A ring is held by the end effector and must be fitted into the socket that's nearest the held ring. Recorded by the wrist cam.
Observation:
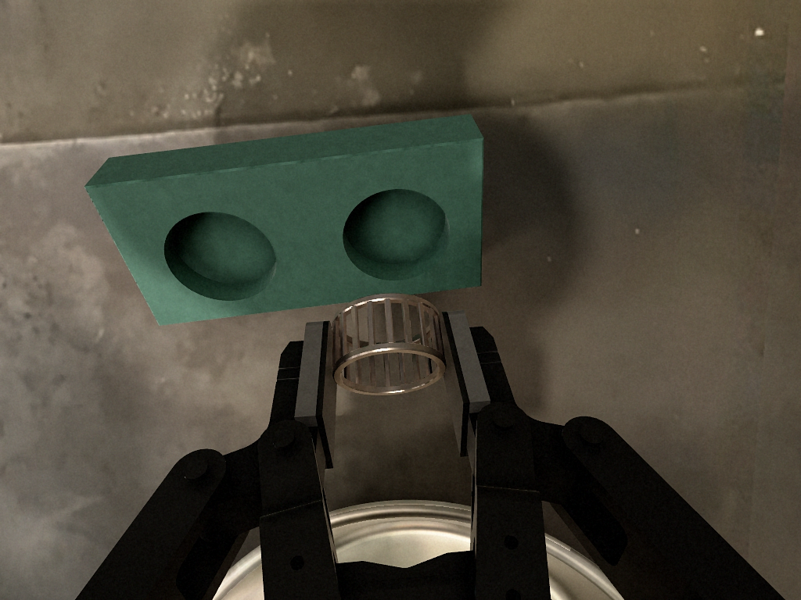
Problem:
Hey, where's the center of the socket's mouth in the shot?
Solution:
[396, 237]

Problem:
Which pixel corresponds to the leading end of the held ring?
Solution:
[385, 321]

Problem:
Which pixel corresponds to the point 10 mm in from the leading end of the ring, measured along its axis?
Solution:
[388, 350]

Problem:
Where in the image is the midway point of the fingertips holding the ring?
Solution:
[388, 351]

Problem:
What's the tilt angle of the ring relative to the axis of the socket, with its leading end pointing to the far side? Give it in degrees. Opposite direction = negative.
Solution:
-19

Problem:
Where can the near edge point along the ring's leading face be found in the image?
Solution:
[381, 292]

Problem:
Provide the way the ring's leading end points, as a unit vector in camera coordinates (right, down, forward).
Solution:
[-0.08, -0.85, 0.52]

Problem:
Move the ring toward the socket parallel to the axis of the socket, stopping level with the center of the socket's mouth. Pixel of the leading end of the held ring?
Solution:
[379, 255]

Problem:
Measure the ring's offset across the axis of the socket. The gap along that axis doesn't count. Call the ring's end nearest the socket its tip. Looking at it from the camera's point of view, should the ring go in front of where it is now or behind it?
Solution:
front

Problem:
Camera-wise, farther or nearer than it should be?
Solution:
Farther

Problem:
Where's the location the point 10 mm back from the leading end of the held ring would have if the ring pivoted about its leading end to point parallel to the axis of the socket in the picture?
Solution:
[387, 343]

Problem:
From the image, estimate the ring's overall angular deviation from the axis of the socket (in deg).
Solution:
19
